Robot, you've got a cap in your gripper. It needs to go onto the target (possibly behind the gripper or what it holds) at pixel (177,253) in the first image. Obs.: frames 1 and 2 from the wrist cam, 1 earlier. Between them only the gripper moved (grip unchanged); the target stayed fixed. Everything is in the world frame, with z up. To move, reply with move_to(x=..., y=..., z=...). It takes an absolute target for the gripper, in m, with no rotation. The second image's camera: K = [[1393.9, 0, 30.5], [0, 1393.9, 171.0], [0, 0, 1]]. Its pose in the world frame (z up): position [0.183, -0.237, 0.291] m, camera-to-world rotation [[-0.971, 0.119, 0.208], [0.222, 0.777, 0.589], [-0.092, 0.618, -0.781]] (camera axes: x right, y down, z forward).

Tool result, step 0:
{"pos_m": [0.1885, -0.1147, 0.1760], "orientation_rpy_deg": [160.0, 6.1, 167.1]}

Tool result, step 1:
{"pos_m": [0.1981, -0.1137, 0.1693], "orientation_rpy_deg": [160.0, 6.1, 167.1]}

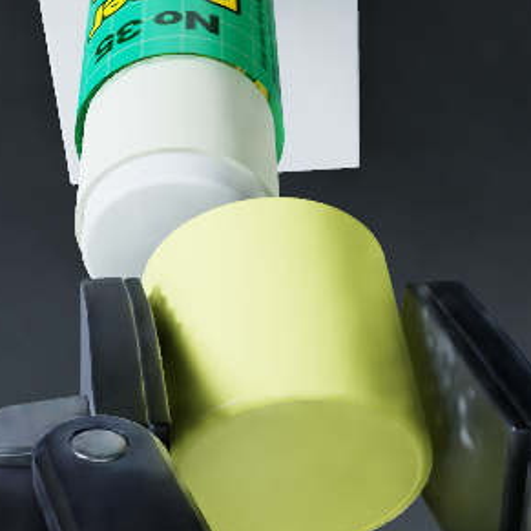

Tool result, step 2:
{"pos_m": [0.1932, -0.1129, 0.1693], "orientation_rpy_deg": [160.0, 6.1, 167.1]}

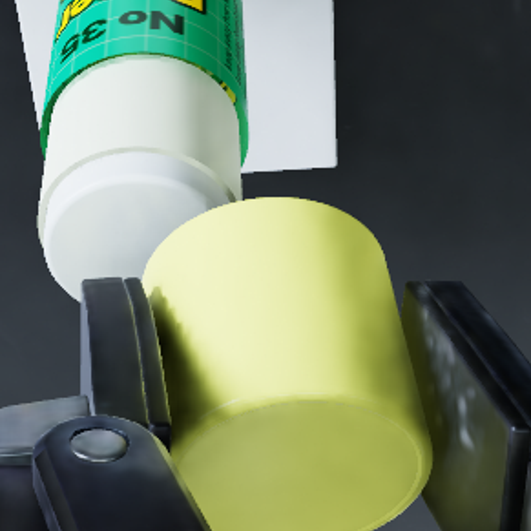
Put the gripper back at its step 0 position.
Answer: move_to(x=0.1885, y=-0.1147, z=0.1760)
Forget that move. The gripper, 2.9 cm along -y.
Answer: move_to(x=0.1932, y=-0.1419, z=0.1693)
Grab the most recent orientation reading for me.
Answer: [160.0, 6.1, 167.1]
